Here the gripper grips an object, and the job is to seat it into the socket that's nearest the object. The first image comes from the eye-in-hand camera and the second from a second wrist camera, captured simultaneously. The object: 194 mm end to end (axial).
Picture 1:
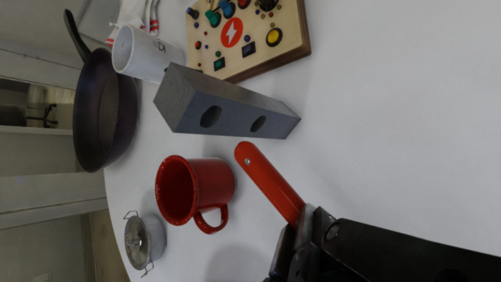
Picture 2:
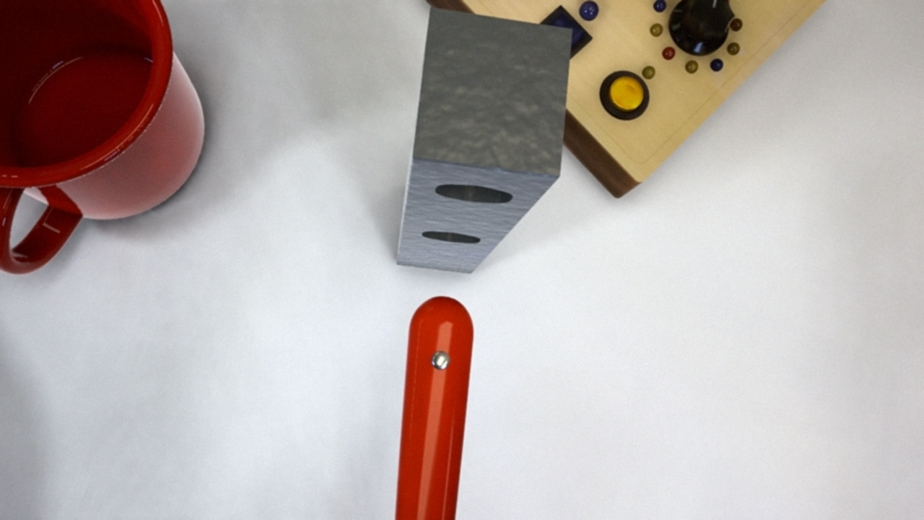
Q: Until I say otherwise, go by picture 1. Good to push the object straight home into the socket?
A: No. Move the object 2.6 mm left and 12.4 mm toward the camera. Then guide it straight in.

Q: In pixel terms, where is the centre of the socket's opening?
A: [210, 117]

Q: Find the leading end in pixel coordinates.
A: [238, 144]

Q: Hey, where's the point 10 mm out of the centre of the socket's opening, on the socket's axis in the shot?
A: [217, 125]

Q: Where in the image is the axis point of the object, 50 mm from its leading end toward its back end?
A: [284, 197]

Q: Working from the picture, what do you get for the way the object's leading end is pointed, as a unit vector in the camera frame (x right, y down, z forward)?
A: [-0.60, -0.65, 0.47]

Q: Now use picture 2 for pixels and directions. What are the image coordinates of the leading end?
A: [444, 296]

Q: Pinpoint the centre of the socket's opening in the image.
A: [473, 194]

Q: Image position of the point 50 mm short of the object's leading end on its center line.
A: [427, 486]

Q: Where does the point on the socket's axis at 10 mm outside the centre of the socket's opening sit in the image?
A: [469, 231]

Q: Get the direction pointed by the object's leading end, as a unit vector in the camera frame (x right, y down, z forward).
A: [0.08, -0.98, 0.17]

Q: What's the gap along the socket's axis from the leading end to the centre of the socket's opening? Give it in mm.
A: 26.2 mm

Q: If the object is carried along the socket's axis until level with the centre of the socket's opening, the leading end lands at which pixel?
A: [454, 203]

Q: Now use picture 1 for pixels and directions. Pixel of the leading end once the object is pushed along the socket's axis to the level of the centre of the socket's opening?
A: [220, 122]
